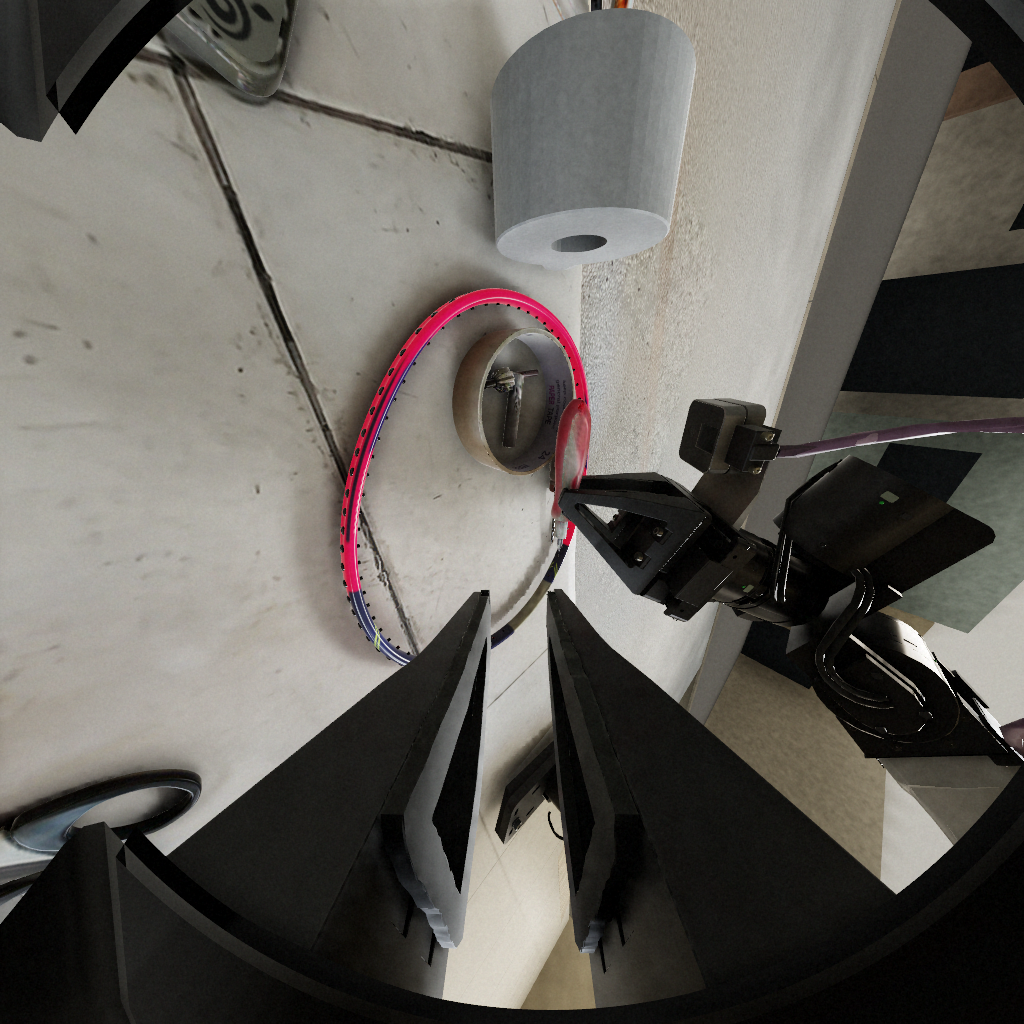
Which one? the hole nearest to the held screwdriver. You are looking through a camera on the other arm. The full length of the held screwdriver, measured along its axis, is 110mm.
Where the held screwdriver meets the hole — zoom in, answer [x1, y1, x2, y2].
[330, 70, 770, 510]
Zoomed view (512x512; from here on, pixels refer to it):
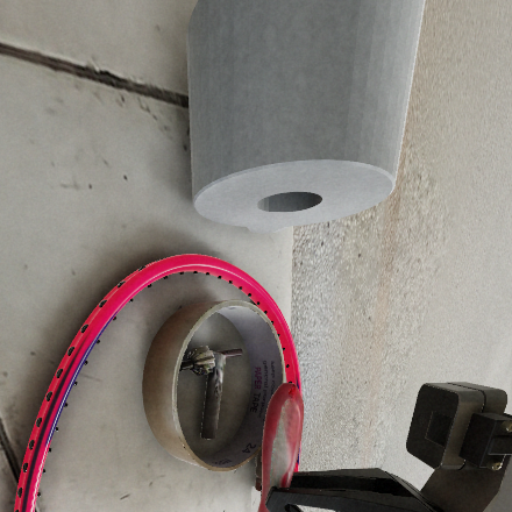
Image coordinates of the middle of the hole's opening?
[288, 203]
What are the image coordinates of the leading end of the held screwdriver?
[288, 382]
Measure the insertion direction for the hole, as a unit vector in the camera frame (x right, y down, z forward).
[-0.03, -0.89, -0.46]
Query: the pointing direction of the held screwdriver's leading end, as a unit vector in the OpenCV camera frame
[0.03, -0.89, -0.46]
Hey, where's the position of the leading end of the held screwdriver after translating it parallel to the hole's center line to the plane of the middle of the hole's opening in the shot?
[301, 207]
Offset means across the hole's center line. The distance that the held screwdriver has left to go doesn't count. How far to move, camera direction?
8 mm toward the camera.
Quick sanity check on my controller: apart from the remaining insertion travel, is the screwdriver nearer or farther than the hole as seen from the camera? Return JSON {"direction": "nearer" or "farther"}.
{"direction": "farther"}
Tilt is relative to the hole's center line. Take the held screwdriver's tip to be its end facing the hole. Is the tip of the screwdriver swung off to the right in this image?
Yes.
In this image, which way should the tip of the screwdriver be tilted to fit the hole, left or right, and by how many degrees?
Left, 3 degrees
